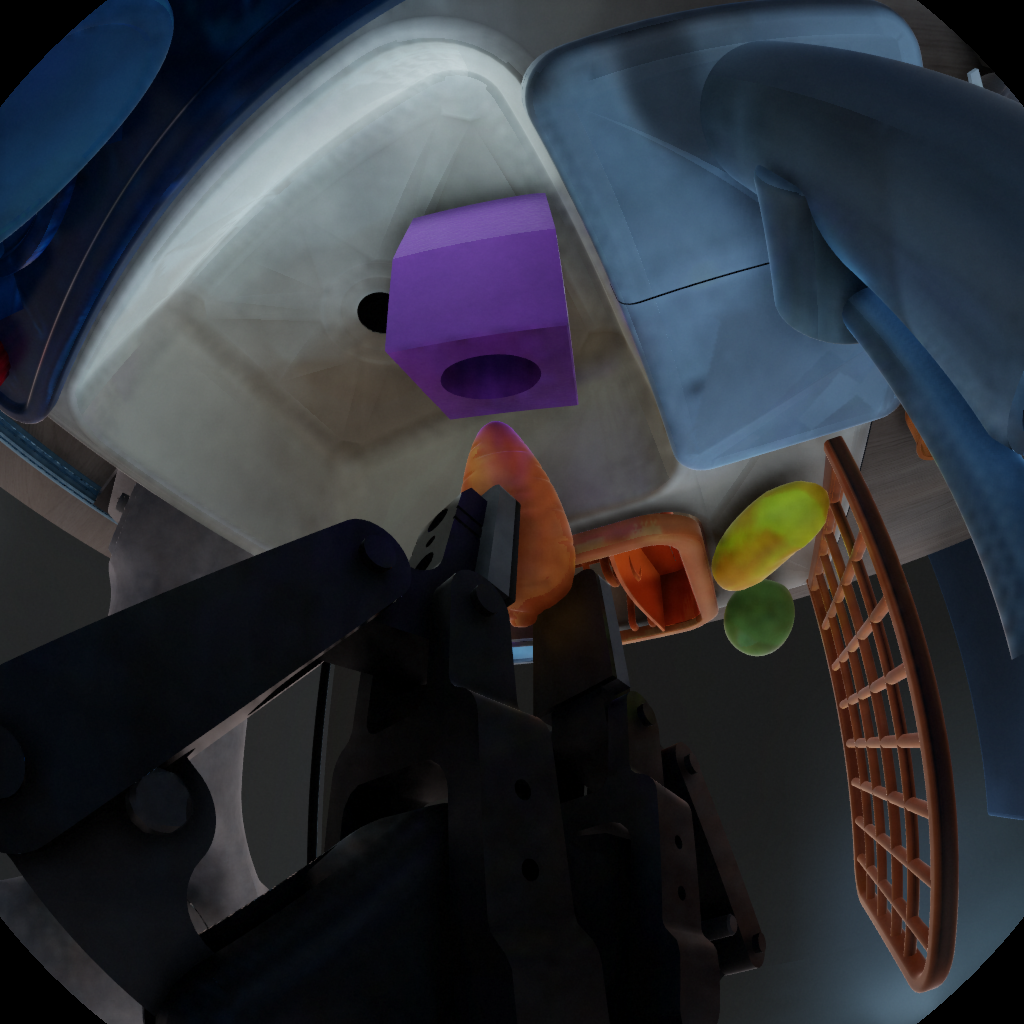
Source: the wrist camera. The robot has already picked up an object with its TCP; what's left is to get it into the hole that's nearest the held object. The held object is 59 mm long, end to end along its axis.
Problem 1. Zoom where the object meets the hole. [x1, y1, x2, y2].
[160, 220, 620, 680]
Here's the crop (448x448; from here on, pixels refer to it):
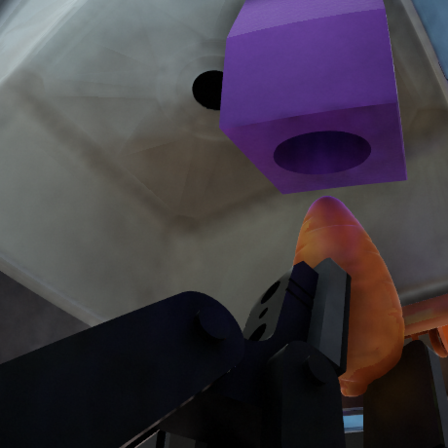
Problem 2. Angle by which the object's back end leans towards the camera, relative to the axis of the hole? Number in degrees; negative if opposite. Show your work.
If it were straight, the object would be seen about 70° from end-on
It's seen about 63° from end-on
Its back end leans 70 - 63 = 7° towards the camera, so its leading end points away from the camera
Answer: 7
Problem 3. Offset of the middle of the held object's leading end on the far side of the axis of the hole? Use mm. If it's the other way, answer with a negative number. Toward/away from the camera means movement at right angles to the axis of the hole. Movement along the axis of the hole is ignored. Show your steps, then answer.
Leading end at [326, 198], hole at [322, 154]
Gap along the axis ≈ 6.4 mm
Pushed straight in, it lands at [325, 179]
Its miss has a component of 24.3 px away from the camera
Scale that way ≈ 1.38 px/mm
Offset = 24.3 / 1.38 = 17.6 mm
Answer: 17.6
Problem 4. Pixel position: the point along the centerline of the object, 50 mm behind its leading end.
[352, 363]
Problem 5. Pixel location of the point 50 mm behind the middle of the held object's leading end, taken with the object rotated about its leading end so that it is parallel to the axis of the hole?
[334, 365]
